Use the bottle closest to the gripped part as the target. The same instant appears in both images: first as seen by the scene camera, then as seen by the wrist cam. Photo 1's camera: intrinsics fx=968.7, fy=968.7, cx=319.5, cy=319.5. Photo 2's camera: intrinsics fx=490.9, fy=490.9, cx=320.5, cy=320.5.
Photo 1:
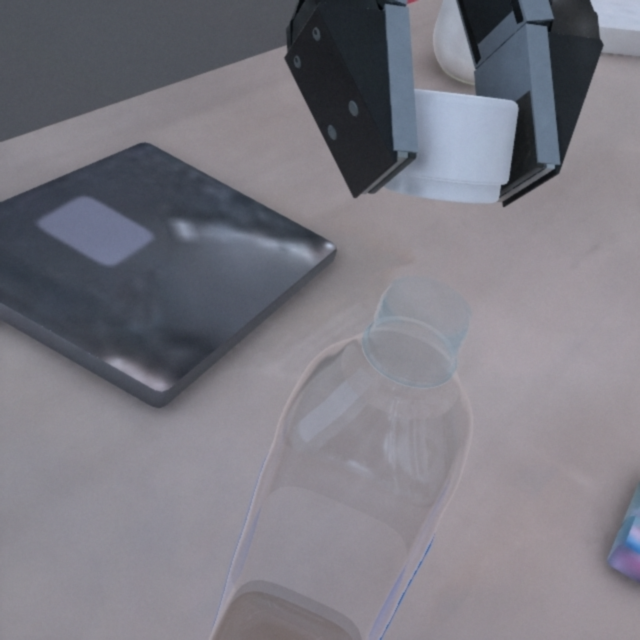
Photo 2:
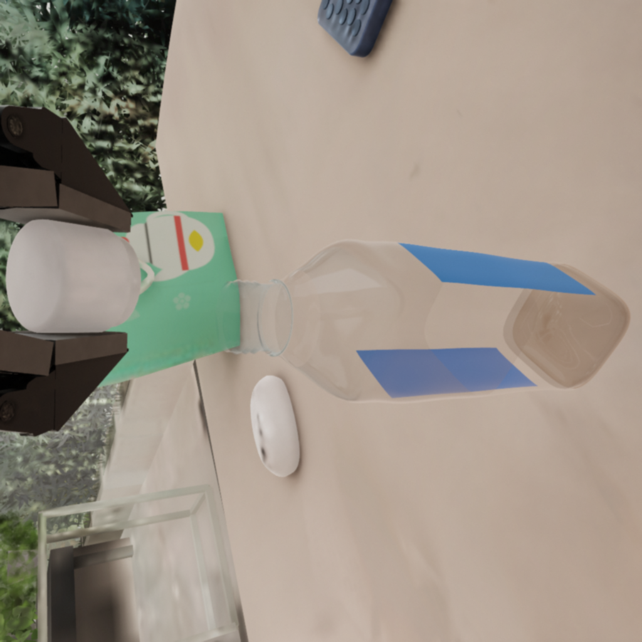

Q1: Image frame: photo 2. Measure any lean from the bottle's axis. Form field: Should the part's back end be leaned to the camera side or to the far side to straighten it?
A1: The back end should be leaned 27° to the far side.
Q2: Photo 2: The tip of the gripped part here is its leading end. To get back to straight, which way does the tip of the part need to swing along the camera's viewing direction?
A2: Toward the camera
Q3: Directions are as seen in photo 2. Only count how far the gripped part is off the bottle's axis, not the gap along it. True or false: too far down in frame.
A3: False
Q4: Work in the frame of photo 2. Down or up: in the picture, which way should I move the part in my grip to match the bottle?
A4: down
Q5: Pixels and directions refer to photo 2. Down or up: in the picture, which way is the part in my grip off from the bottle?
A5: up
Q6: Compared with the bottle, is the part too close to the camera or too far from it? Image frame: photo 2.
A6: Too far
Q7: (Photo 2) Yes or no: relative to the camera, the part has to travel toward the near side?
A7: Yes
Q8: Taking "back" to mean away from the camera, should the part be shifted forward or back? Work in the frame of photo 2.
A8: forward
